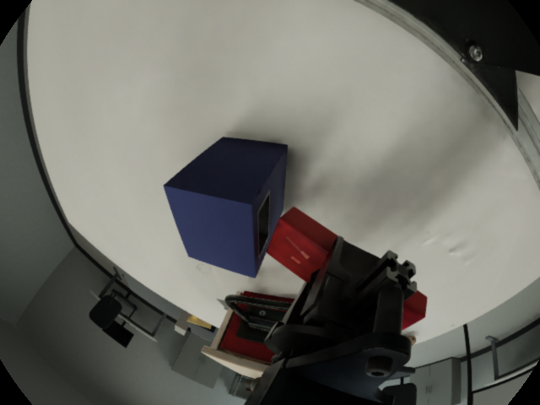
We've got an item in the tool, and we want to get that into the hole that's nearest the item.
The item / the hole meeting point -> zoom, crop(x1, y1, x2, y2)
crop(250, 170, 360, 280)
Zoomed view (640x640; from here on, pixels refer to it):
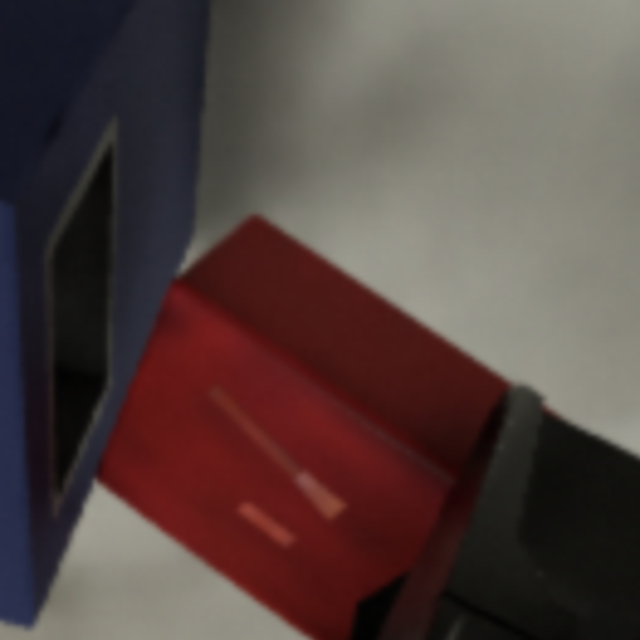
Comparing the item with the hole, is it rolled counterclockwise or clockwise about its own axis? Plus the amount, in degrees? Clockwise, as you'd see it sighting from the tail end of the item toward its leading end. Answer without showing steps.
clockwise, 5°
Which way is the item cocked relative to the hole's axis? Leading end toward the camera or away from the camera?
away
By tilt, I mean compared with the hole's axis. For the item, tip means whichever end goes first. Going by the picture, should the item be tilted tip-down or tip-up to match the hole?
tip-down
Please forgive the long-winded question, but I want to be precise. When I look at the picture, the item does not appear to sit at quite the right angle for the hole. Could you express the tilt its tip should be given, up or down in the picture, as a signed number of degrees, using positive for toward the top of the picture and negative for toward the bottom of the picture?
-23°
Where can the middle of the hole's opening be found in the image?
[83, 328]
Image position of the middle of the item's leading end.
[165, 347]
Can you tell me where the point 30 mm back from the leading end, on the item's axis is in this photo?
[422, 533]
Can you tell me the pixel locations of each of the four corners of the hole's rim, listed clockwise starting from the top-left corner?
[113, 136], [108, 381], [56, 502], [50, 256]
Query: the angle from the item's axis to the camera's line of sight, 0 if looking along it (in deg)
78°
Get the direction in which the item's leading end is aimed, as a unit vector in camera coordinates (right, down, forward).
[-0.78, -0.55, 0.31]
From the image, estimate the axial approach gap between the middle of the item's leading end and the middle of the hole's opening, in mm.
8 mm
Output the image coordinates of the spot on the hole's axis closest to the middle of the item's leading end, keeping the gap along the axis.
[161, 346]
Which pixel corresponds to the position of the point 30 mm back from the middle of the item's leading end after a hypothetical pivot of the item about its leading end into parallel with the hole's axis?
[474, 413]
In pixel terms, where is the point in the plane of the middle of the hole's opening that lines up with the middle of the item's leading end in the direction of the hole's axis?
[89, 329]
